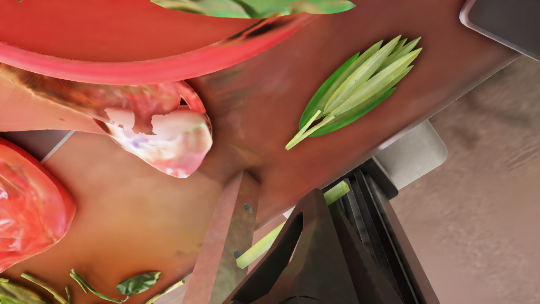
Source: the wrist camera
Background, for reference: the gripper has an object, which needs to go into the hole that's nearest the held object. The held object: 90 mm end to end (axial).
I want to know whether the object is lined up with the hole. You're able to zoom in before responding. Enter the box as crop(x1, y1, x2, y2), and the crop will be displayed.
crop(190, 204, 290, 304)
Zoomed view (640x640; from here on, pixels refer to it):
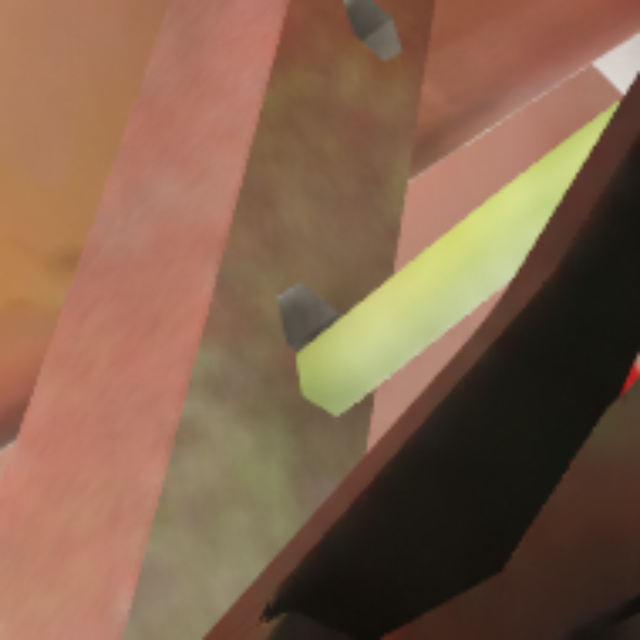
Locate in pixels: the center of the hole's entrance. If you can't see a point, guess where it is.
x=313, y=328
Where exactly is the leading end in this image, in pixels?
x=329, y=376
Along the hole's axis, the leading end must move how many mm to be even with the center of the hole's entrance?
10 mm
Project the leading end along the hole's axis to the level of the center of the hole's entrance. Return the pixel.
x=260, y=424
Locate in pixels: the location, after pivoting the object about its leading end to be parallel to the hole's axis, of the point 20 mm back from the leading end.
x=479, y=270
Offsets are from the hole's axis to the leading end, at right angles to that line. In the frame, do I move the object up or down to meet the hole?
up
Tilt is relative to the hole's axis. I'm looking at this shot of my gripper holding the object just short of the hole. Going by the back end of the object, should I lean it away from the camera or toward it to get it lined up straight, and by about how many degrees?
Away from the camera, 16°
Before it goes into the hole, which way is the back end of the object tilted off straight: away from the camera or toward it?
The back end is tilted 16° toward the camera.
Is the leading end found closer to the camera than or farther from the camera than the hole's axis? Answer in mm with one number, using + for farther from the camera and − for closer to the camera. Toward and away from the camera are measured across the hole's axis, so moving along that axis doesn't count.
-16
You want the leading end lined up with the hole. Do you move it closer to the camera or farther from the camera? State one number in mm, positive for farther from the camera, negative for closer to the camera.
16
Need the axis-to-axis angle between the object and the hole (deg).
16
